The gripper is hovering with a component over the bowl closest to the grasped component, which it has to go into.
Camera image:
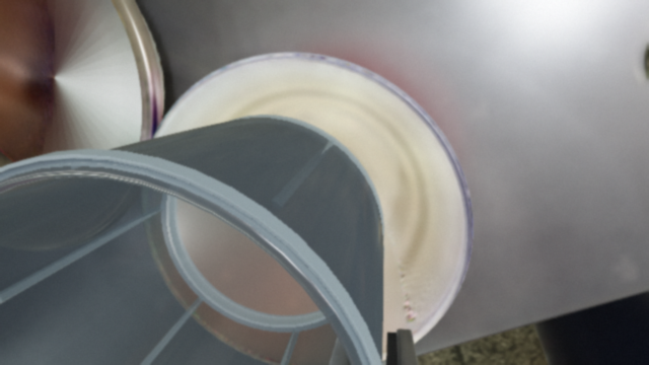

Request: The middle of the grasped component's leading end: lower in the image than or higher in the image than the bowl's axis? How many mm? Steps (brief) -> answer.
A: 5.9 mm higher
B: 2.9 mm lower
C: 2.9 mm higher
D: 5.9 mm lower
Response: Leading end at [273, 224], bowl at [294, 229]
Gap along the axis ≈ 9.1 mm
Pushed straight in, it lands at [277, 219]
Its miss has a component of 9.1 px toward the top of the picture
Scale that way ≈ 1.55 px/mm
Offset = 9.1 / 1.55 = 5.9 mm
=> A

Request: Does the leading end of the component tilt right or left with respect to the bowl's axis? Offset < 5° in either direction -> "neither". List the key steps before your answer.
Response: Leading end at [273, 224]
50 mm back along its center line: [241, 263]
If it were straight, that would be at [241, 264]
The difference has a component of 0.7 px right
At about 1.98 px/mm, that's 0.7 / 1.98 = 0.4 mm
Its tail end leans asin(0.4 / 50) = 0° that way
=> neither
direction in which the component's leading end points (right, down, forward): [0.20, -0.29, 0.94]
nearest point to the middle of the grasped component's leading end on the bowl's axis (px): [290, 235]
